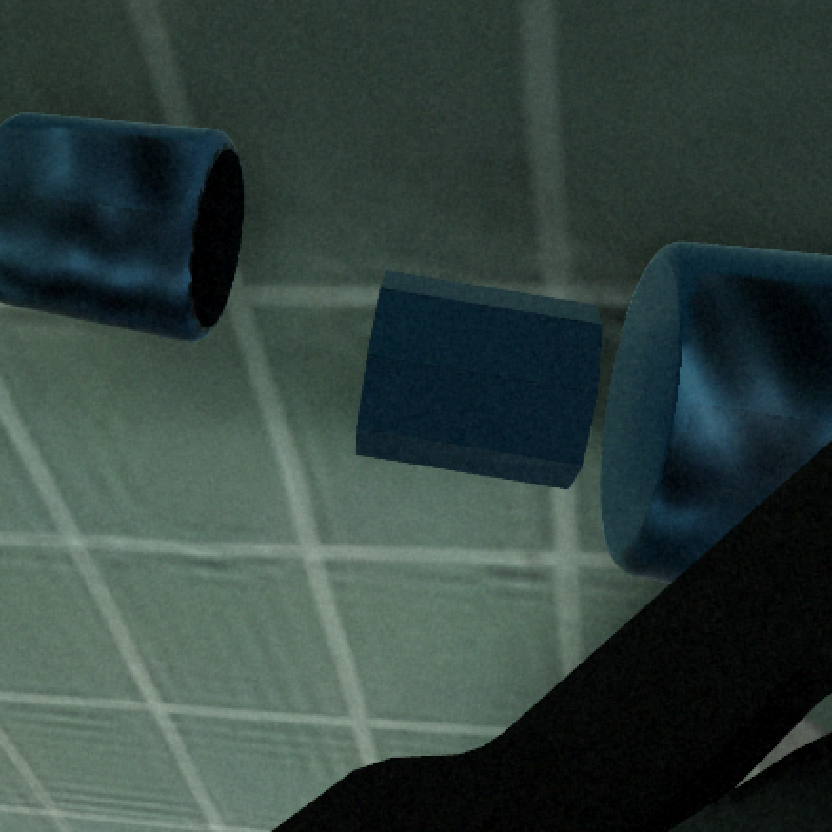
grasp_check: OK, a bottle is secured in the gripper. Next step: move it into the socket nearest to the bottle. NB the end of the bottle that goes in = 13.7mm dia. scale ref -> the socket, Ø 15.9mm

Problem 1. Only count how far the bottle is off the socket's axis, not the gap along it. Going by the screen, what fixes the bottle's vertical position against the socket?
Bring it higher

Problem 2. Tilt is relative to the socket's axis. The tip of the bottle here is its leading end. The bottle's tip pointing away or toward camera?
toward

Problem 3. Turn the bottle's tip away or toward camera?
away

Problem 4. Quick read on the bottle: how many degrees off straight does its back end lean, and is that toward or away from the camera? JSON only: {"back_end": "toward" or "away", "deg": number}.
{"back_end": "away", "deg": 3}

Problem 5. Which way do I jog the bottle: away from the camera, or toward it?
away
